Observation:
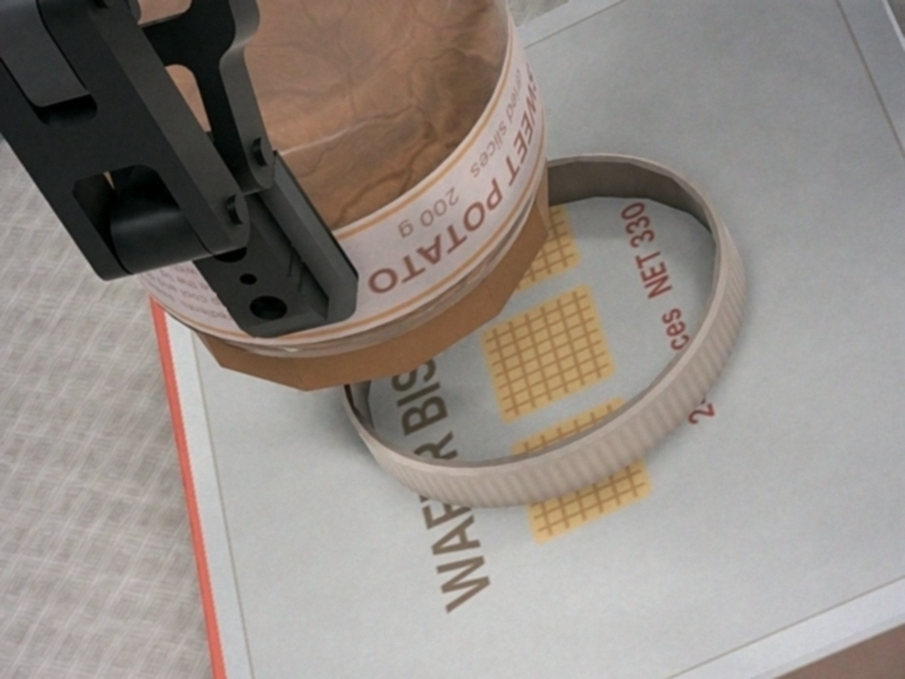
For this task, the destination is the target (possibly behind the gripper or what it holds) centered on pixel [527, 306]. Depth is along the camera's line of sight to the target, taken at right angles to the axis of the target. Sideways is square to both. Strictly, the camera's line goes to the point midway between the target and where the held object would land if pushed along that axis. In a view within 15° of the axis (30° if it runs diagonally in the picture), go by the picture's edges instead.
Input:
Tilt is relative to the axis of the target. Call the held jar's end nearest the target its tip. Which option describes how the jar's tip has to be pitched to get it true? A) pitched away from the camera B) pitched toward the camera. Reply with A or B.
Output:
B
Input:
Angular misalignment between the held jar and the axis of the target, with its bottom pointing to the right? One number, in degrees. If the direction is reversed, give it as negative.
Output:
-5
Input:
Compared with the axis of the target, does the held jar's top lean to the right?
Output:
yes
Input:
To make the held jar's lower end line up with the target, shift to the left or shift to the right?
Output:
right
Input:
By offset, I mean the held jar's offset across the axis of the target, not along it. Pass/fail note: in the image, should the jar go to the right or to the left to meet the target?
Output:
To the right
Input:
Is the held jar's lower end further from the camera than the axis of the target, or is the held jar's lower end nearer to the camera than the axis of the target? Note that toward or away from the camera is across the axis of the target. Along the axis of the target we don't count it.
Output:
further
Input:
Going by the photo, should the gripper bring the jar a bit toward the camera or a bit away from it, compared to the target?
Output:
A bit toward the camera, 10 mm.
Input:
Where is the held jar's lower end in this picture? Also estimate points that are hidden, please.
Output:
(361,233)
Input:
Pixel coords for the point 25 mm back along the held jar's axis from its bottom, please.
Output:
(321,146)
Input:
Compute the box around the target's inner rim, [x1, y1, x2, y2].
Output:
[348, 160, 714, 461]
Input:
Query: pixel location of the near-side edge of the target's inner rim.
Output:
(600,422)
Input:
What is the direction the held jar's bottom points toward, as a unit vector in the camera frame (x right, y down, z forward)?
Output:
[0.27, 0.62, 0.73]
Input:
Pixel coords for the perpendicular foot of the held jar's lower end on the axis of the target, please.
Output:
(470,207)
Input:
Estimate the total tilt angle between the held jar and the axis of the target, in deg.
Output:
9°
